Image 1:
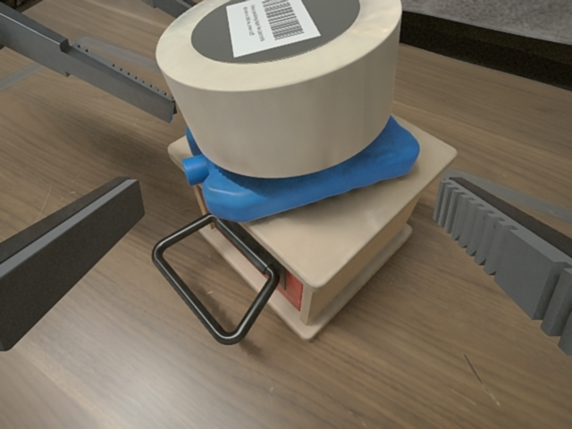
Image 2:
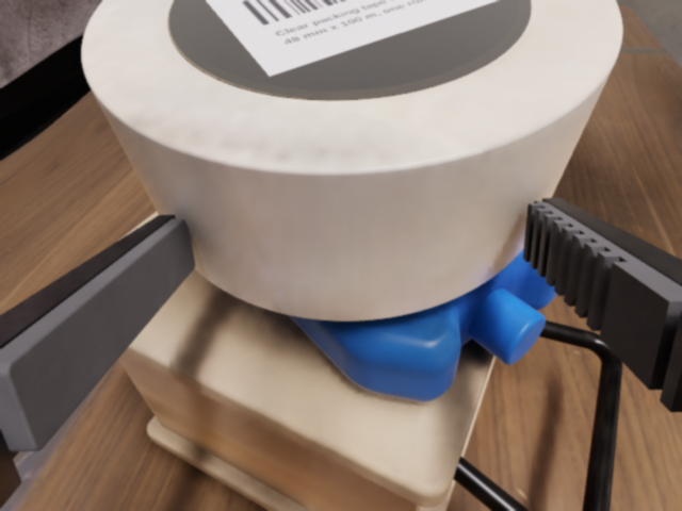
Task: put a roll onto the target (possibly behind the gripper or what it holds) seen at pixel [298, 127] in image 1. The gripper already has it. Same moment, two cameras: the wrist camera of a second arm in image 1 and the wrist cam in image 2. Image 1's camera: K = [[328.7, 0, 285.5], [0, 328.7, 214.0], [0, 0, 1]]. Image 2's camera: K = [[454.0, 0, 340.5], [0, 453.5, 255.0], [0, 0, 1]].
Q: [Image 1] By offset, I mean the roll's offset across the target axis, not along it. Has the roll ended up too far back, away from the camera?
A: Yes
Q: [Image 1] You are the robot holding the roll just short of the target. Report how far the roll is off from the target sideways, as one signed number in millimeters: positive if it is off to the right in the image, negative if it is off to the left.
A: -6.0 mm
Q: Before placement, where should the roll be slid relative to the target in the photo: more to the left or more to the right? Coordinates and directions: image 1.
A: It should be slid more to the right.
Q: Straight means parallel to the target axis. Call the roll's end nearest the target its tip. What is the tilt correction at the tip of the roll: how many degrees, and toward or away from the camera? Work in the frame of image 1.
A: 2.7° away from the camera
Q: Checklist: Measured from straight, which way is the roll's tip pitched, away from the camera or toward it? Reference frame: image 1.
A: The tip is pitched 2.7° toward the camera.
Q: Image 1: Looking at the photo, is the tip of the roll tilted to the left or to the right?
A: To the right.
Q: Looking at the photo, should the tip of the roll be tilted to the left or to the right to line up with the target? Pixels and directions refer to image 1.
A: To the left.
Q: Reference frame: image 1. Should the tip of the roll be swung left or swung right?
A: It should be swung left.
